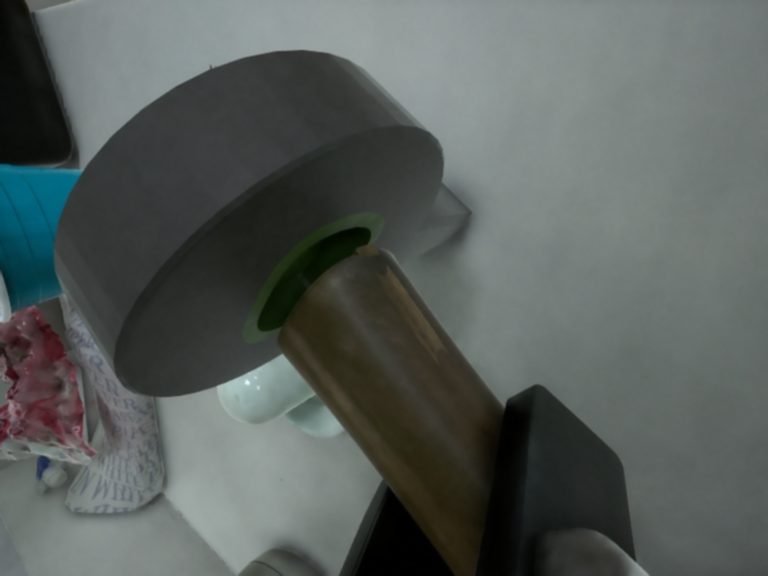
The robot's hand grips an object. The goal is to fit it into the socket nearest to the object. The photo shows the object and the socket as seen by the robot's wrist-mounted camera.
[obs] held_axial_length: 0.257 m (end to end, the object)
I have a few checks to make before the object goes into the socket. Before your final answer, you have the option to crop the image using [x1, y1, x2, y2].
[190, 120, 540, 470]
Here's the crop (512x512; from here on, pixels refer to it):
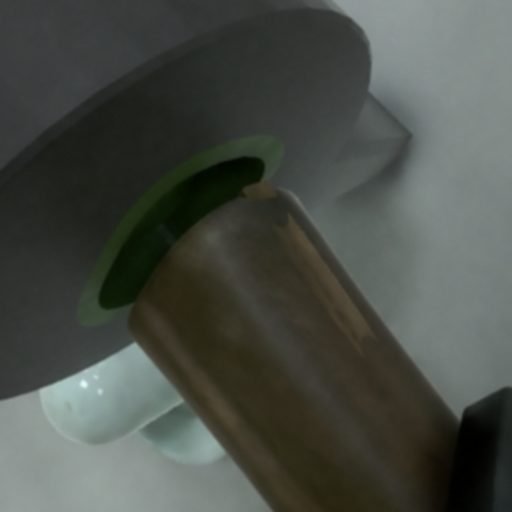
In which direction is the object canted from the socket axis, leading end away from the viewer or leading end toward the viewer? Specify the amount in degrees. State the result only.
0°
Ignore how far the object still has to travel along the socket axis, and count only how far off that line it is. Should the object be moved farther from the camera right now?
Yes
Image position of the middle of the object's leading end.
x=203, y=254
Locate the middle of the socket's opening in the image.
x=183, y=237
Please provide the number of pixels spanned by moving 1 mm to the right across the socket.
6.2
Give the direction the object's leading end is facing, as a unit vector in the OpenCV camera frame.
[-0.63, -0.75, 0.21]
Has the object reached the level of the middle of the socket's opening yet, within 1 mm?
no
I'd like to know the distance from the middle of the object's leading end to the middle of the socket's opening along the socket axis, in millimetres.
5.3 mm
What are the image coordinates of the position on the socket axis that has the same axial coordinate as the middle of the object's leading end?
x=203, y=261
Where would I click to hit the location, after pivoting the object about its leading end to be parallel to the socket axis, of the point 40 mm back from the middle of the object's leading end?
x=377, y=464
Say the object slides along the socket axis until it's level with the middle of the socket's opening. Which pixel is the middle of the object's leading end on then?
x=182, y=229
